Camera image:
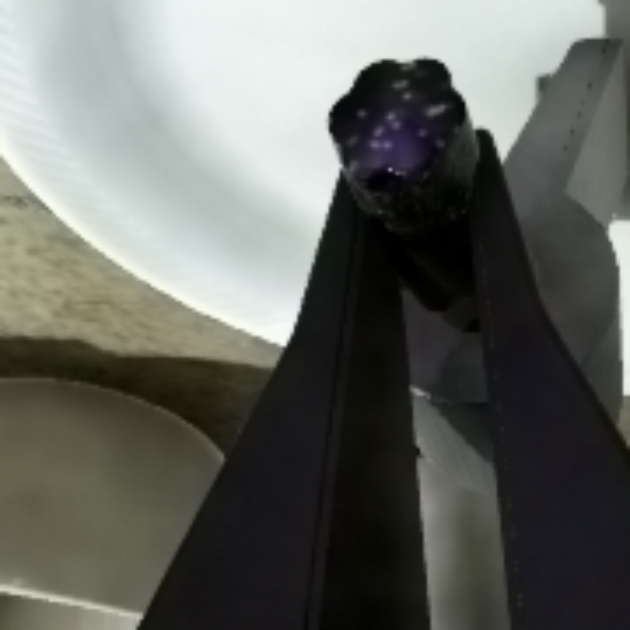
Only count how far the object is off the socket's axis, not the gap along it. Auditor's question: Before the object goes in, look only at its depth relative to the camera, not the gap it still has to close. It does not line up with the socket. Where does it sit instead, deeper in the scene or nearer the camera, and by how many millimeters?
Nearer the camera, 1.8 mm
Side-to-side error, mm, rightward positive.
-4.2 mm
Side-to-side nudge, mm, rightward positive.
4.2 mm
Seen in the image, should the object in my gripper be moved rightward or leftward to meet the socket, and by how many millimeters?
Rightward, 4.2 mm
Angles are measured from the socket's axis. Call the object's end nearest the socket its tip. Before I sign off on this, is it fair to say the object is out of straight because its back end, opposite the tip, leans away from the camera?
No
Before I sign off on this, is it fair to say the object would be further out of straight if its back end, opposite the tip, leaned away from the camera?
No
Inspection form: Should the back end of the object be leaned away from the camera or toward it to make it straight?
The back end should be leaned 8° away from the camera.
